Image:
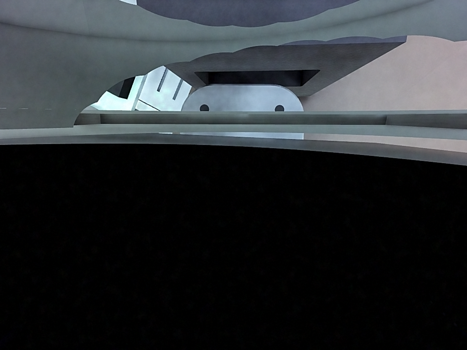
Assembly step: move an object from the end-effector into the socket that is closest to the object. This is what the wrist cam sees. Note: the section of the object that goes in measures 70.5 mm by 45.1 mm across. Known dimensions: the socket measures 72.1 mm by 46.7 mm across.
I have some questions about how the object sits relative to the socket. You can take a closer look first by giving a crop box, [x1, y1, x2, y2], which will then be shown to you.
[130, 0, 380, 250]
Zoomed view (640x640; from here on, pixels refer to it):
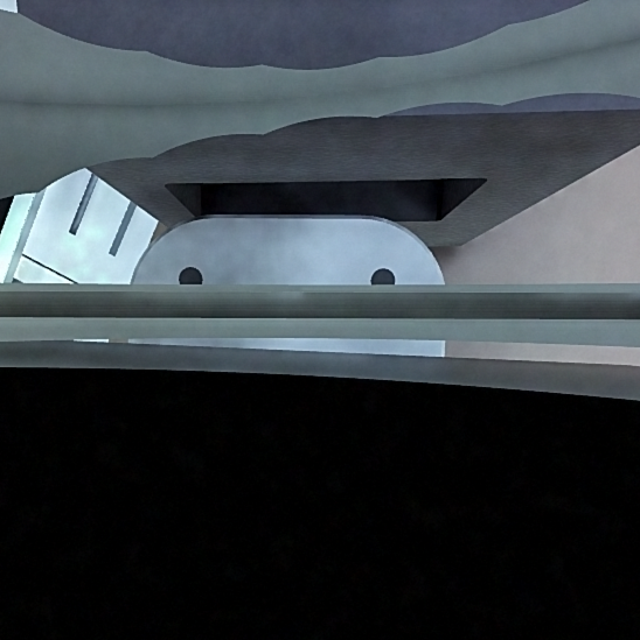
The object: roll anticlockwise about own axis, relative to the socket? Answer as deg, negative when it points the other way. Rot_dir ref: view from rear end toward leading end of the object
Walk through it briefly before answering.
Across its leading end, its midline runs from (196, 236) to (378, 237)
Matched to the socket, that would run from (197, 238) to (378, 236)
So it's rolled about 3° clockwise
Answer: -3
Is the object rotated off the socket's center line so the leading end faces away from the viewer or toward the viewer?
Away
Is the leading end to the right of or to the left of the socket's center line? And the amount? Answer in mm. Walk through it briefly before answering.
Leading end at (286, 237), socket at (320, 205)
Gap along the axis ≈ 7.9 mm
Pushed straight in, it lands at (287, 205)
Its miss has a component of 33.1 px to the left
Scale that way ≈ 3.81 px/mm
Offset = 33.1 / 3.81 = 8.7 mm
Answer: Left, 8.7 mm
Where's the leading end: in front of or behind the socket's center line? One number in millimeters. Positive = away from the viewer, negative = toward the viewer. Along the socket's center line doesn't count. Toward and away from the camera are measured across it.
0.2
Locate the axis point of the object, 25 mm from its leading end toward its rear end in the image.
(285, 332)
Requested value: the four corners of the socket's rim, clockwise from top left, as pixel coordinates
(161, 183), (491, 177), (439, 221), (202, 224)
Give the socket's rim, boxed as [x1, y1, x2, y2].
[161, 177, 491, 224]
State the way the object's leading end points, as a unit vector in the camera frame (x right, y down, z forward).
[0.01, -0.99, -0.13]
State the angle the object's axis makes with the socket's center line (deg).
5 degrees
